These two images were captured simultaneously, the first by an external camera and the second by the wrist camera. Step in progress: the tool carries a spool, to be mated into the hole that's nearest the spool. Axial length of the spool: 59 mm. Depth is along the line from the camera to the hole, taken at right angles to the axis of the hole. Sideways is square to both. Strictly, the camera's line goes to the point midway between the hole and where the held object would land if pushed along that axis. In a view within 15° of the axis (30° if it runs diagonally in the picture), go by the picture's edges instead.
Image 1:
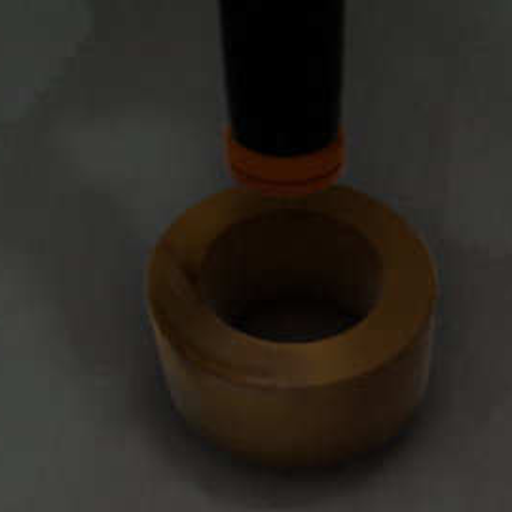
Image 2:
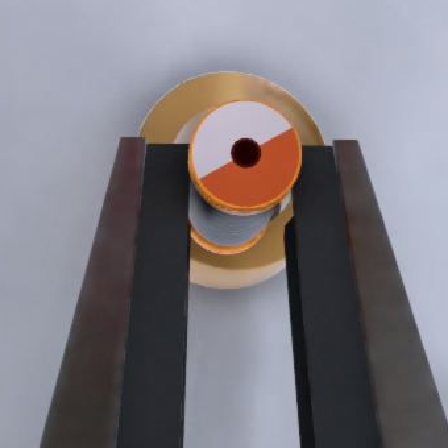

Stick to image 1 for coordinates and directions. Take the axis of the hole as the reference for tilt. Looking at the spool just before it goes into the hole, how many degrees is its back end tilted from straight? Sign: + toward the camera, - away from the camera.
-6°
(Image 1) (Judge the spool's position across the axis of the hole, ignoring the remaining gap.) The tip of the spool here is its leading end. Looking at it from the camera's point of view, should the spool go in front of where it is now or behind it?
front
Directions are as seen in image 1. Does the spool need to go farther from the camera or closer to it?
Closer to the camera, by 12.6 mm.
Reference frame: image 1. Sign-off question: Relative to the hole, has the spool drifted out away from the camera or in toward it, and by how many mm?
Out away from the camera, 12.6 mm
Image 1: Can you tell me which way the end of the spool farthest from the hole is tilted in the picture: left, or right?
Right
